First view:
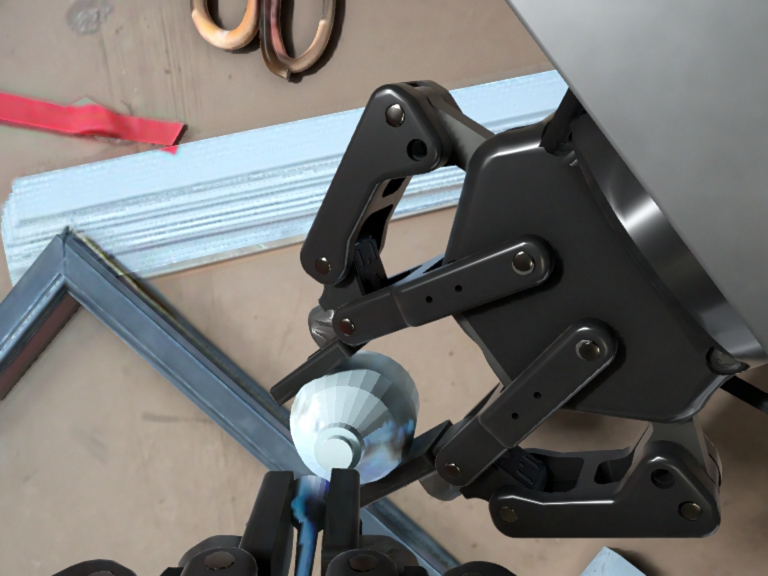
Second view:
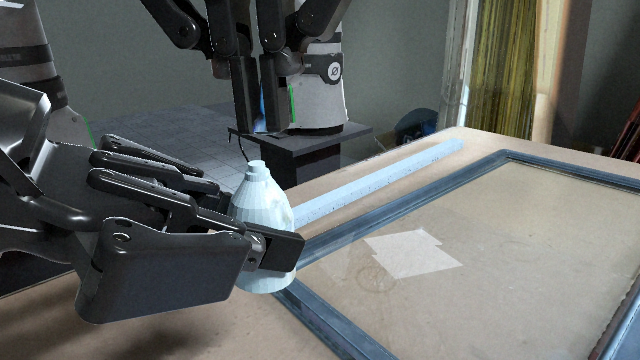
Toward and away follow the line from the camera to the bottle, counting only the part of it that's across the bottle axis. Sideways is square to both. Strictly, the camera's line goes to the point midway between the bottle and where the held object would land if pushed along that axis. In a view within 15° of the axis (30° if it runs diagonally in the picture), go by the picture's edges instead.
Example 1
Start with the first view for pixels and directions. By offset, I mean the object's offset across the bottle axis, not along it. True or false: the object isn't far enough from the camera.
False

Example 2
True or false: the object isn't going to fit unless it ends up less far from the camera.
True

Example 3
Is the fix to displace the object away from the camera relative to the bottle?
No

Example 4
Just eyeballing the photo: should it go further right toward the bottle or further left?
It should go further right.

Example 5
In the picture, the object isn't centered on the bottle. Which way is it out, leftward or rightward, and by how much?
Leftward, 1 mm

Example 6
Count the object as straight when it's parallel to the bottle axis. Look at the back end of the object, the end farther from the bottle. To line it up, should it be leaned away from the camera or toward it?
Toward it

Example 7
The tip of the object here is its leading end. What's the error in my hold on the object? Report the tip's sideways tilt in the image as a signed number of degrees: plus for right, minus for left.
-13°
